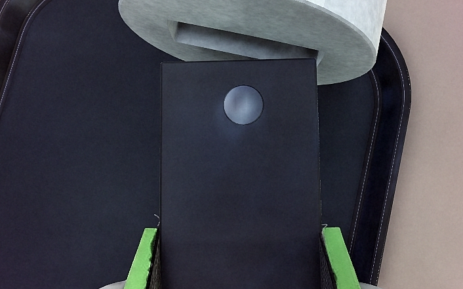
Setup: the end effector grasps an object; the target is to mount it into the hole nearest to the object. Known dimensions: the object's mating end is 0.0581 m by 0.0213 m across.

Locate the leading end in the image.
(238, 66)
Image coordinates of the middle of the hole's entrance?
(244, 45)
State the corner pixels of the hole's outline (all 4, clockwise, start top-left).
(164, 18), (327, 51), (314, 70), (173, 41)
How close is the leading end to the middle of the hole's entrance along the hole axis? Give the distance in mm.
9.5 mm
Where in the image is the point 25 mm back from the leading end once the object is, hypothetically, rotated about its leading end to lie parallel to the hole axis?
(224, 127)
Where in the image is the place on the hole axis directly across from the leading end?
(239, 68)
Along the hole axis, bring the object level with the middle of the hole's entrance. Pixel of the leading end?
(243, 43)
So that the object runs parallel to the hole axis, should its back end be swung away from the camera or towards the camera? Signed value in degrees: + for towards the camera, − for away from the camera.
1.1
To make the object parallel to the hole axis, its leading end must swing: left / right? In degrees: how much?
13.4 deg right
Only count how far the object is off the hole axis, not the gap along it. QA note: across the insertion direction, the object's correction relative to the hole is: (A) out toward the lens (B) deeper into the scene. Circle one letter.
B
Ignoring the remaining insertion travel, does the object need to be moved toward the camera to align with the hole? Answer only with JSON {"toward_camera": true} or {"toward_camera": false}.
{"toward_camera": false}
